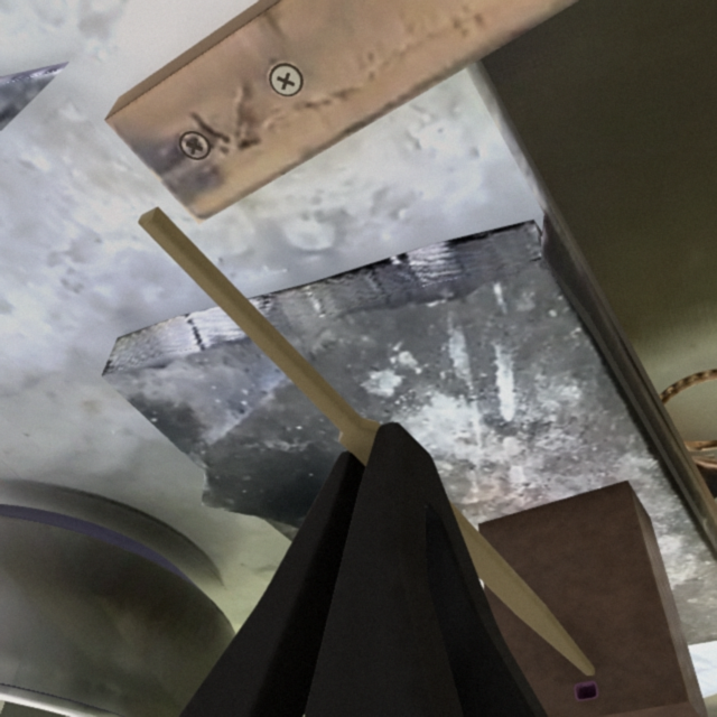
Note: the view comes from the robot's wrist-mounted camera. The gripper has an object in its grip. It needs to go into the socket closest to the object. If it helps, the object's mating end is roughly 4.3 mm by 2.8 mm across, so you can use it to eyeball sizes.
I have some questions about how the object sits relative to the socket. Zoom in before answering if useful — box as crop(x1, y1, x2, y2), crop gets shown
crop(520, 597, 640, 717)
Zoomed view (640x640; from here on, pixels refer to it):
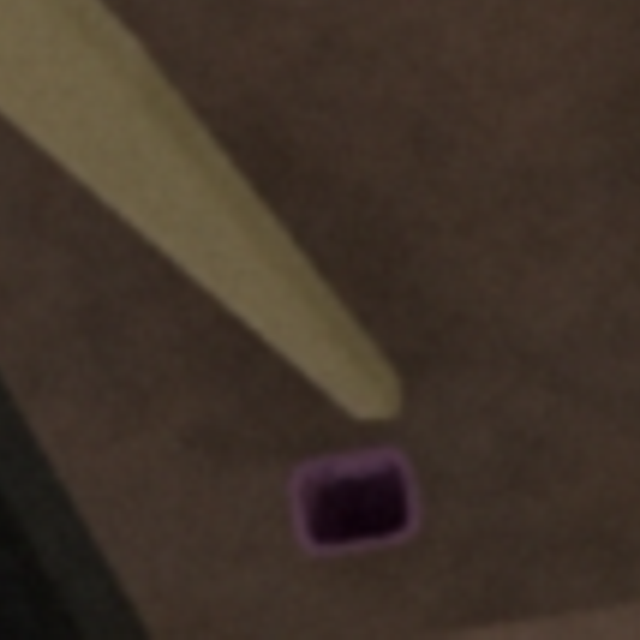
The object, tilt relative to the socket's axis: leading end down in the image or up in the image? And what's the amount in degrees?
1 deg up
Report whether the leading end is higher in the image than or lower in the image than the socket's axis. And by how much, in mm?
2.5 mm higher
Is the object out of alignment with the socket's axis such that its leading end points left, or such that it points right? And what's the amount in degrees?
0 deg
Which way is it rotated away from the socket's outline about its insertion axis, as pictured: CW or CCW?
CW
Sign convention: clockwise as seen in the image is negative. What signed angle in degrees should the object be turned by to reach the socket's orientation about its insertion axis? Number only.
7
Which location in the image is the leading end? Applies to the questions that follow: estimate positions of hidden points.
x=376, y=394
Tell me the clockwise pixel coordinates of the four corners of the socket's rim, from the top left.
x=295, y=470, x=398, y=451, x=413, y=531, x=309, y=550
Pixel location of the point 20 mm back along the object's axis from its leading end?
x=236, y=250
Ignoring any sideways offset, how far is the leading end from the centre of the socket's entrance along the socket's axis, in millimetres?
5.8 mm
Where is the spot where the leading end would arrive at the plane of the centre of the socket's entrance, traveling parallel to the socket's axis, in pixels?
x=414, y=436
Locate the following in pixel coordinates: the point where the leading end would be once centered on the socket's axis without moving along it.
x=314, y=460
